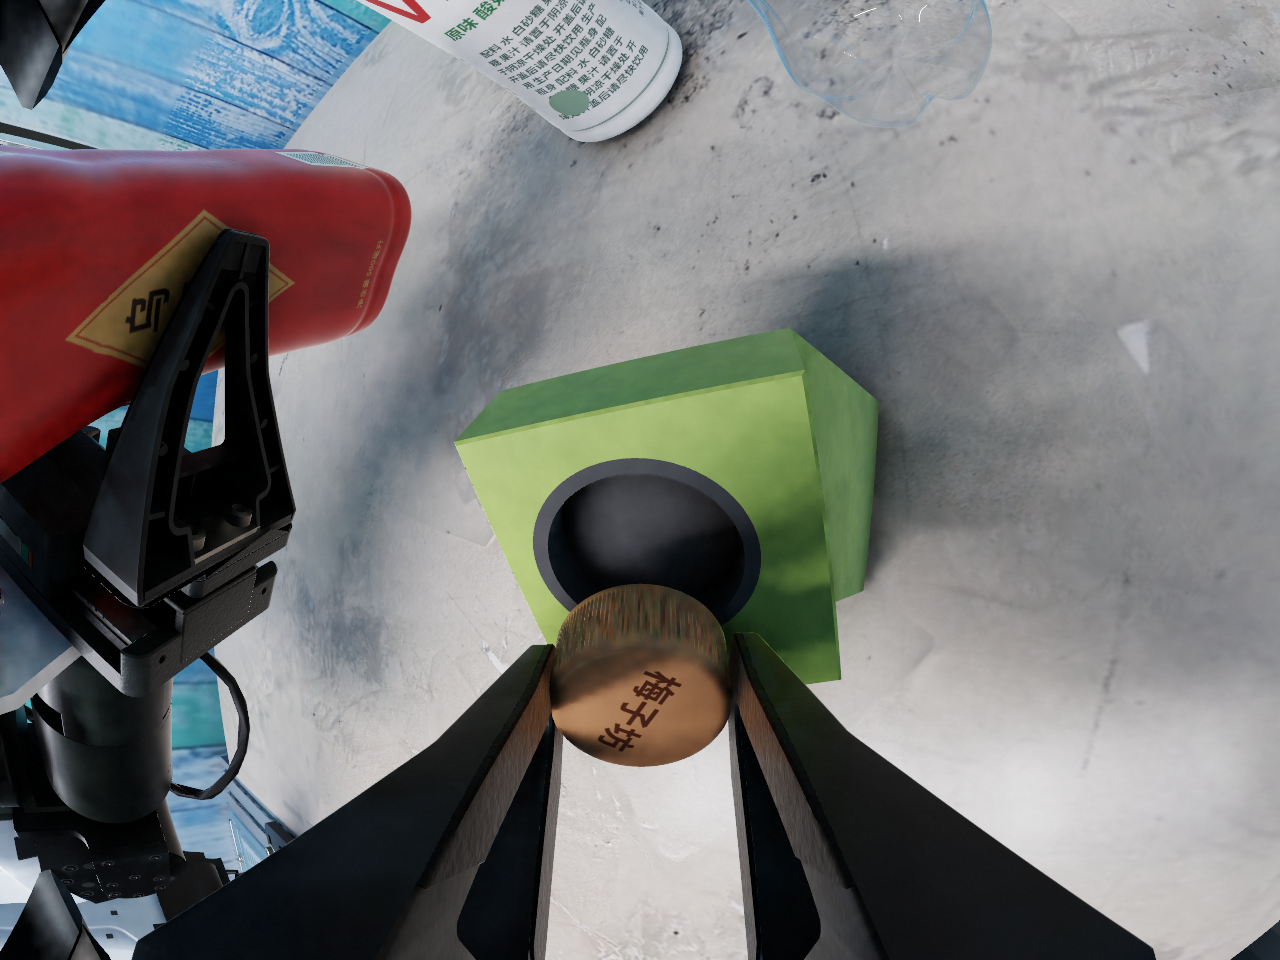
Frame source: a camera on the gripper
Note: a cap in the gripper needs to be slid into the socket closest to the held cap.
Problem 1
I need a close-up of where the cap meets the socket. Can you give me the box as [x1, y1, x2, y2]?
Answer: [430, 340, 840, 750]
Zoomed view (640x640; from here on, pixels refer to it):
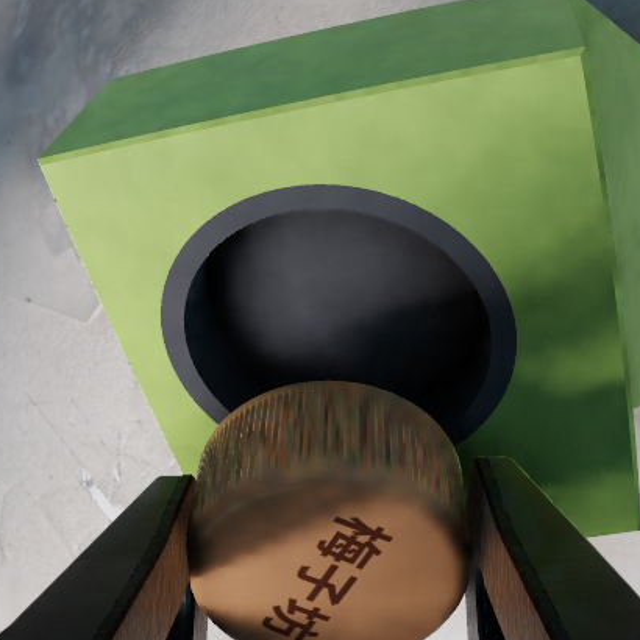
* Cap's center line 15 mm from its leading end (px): (327, 582)
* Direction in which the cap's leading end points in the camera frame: [0.02, -0.39, 0.92]
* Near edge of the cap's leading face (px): (350, 380)
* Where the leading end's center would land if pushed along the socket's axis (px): (334, 462)
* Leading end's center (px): (329, 488)

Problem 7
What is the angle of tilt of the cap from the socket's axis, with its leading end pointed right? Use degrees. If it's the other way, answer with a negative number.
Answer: -6

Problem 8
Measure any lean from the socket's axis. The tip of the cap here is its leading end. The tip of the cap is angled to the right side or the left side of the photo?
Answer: It is angled to the left side.

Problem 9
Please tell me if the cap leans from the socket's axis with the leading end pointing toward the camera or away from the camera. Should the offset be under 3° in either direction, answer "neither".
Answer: Away

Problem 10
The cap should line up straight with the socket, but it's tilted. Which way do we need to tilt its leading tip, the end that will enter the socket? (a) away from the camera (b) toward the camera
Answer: b
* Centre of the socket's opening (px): (334, 345)
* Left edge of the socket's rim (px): (184, 313)

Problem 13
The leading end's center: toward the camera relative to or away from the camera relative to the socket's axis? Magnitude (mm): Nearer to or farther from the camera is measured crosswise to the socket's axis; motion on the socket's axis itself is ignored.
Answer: Away, 17.3 mm

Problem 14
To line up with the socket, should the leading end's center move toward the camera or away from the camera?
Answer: Toward
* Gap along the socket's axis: 4.3 mm
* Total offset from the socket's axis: 17.5 mm
